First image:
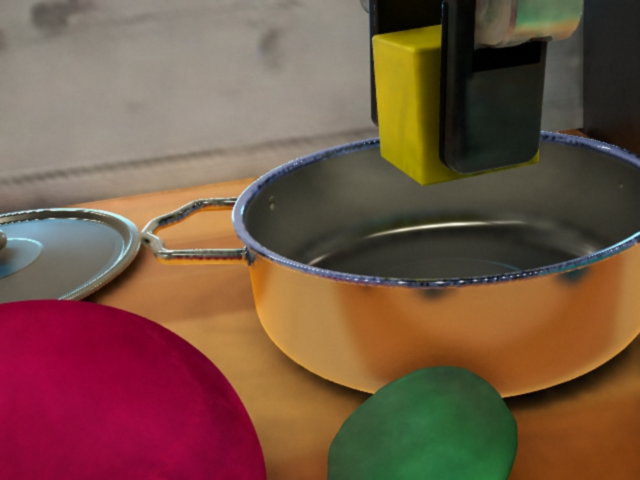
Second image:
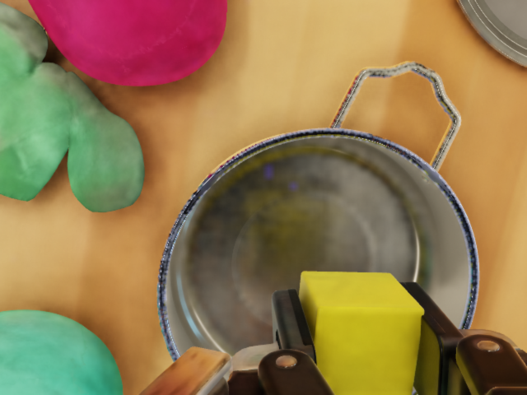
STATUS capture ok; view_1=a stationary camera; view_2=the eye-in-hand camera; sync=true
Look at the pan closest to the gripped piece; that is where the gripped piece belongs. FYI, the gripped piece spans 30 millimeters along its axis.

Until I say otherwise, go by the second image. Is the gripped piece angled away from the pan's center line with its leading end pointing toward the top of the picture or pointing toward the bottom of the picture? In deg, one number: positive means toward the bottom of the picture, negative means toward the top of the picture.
1

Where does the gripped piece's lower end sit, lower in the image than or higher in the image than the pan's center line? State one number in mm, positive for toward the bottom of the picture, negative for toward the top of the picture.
6

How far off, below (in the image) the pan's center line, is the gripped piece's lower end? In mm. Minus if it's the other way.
6

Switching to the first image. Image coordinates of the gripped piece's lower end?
(456, 160)

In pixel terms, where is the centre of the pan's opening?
(442, 186)

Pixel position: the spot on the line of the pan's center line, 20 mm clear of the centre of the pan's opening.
(438, 102)

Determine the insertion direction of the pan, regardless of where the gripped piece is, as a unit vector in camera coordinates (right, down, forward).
[0.10, 0.92, 0.39]

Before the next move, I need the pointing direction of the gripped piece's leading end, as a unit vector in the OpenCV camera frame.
[0.12, 0.92, 0.38]

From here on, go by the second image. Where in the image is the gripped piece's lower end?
(340, 317)

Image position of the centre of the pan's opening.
(323, 293)

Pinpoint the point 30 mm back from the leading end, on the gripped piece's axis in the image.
(372, 363)

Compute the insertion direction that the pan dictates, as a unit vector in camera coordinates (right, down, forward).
[-0.12, -0.19, 0.97]

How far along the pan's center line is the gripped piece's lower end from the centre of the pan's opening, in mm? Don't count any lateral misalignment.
4 mm

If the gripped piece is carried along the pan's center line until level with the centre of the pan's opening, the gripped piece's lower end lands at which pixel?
(337, 311)

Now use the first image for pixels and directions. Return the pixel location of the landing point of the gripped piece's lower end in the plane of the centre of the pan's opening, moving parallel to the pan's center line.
(456, 176)
